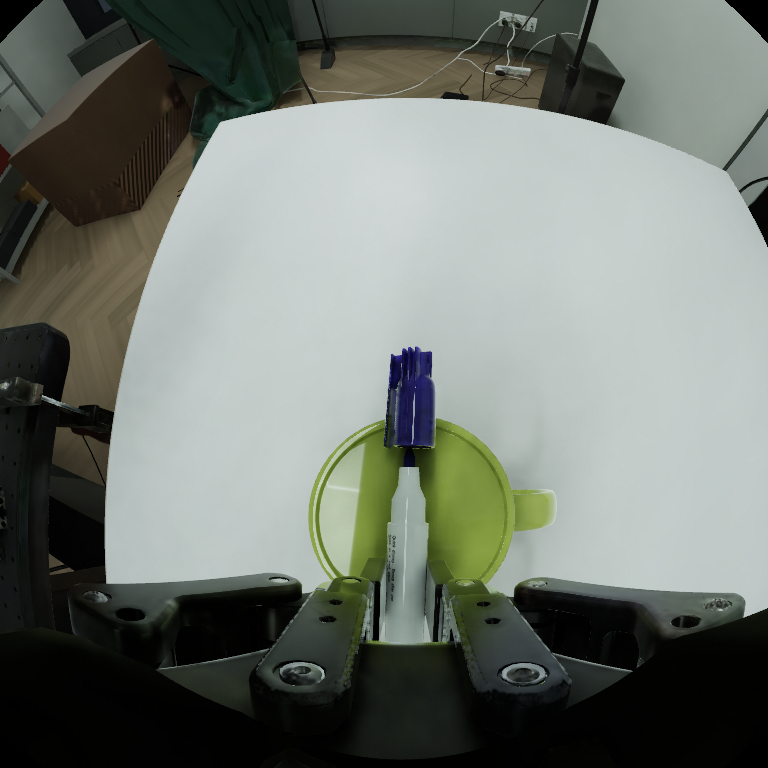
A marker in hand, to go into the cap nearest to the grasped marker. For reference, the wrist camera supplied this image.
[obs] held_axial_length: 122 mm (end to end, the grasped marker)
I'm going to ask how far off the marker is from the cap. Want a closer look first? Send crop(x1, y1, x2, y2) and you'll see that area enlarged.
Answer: crop(350, 440, 450, 540)
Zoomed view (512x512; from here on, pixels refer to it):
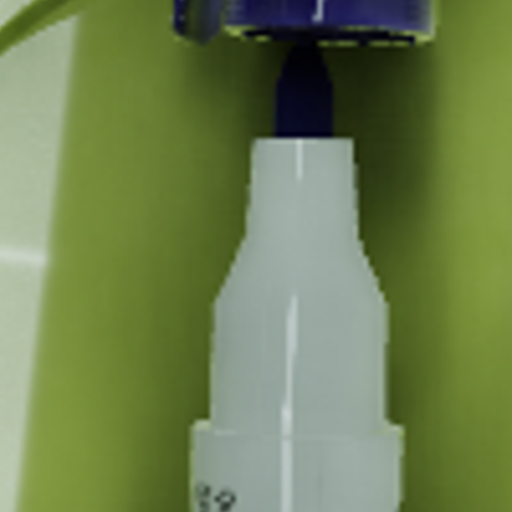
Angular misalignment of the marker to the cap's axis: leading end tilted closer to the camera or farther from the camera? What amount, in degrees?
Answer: 0.9° farther
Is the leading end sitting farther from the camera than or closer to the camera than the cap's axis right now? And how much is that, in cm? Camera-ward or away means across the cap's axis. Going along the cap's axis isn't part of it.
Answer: Hard to tell from this view: probably between 0.7 cm closer and 1.2 cm farther. A closer look or another angle would help.
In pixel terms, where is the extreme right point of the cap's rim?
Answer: (419, 38)
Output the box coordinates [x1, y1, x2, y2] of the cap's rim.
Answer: [240, 26, 418, 43]
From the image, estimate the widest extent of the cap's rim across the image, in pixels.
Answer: 178
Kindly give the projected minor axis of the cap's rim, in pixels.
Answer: 16
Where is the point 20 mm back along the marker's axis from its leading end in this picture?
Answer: (300, 311)
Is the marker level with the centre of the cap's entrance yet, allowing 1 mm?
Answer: Yes
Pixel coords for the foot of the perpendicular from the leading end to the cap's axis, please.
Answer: (329, 40)
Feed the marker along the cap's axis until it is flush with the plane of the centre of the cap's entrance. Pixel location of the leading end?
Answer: (305, 34)
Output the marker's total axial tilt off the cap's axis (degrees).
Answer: 1.9
